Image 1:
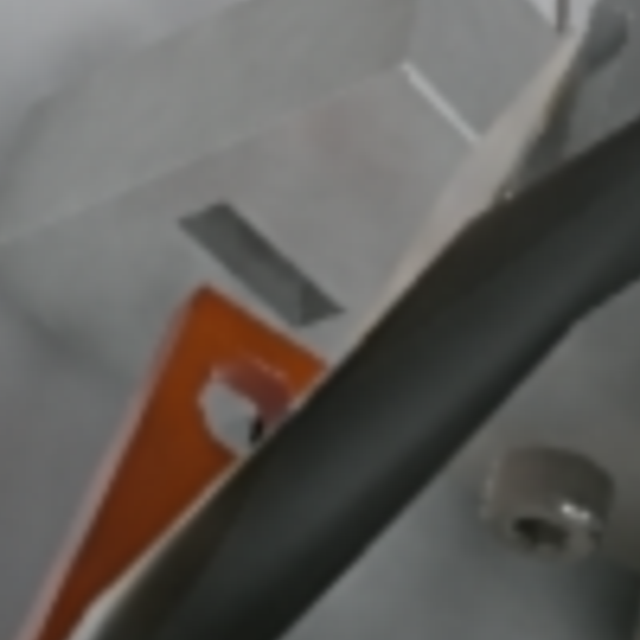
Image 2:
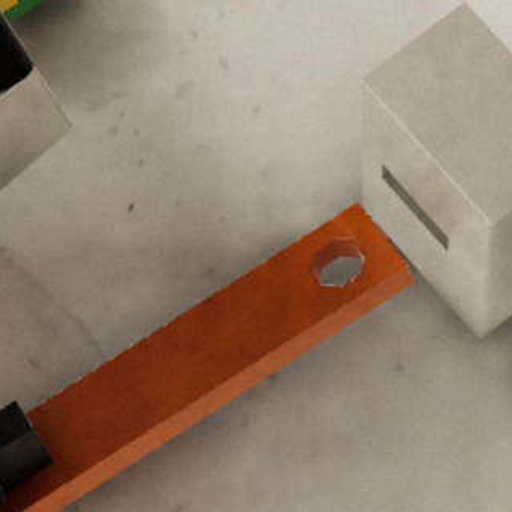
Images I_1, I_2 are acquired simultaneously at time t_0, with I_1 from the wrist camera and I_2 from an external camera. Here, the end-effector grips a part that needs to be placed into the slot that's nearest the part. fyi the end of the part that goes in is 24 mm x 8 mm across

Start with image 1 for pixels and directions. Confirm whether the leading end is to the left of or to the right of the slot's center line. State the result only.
right
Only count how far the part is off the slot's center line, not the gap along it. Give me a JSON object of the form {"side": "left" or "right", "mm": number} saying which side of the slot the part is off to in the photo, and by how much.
{"side": "right", "mm": 3.3}
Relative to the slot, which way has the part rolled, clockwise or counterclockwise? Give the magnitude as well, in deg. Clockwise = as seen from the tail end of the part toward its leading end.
counterclockwise, 18 degrees
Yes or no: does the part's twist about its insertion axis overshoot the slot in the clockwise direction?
No
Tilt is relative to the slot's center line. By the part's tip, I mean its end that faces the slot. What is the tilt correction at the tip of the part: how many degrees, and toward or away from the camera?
2° toward the camera
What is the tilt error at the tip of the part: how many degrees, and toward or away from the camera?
2° away from the camera
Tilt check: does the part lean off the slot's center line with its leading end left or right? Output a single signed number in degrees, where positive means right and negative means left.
7
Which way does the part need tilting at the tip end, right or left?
Left
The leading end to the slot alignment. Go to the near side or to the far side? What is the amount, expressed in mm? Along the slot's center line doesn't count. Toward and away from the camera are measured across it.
near side, 0.5 mm
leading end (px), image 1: (266, 344)
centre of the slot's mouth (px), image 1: (261, 268)
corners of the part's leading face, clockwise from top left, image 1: (176, 307), (205, 280), (358, 381), (325, 405)
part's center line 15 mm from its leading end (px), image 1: (229, 432)
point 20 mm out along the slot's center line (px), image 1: (228, 387)
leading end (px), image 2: (385, 242)
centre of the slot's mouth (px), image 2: (415, 207)
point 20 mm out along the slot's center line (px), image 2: (351, 256)
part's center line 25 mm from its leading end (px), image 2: (299, 297)
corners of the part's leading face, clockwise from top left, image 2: (357, 201), (407, 265), (414, 283), (364, 220)
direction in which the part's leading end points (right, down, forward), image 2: [0.84, -0.53, 0.08]
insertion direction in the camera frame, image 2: [0.78, -0.60, 0.16]
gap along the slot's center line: 11.6 mm
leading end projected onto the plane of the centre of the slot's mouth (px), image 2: (422, 213)
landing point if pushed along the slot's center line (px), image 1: (284, 277)
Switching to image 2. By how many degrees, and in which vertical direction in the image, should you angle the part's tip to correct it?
5° up
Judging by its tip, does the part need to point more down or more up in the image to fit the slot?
up
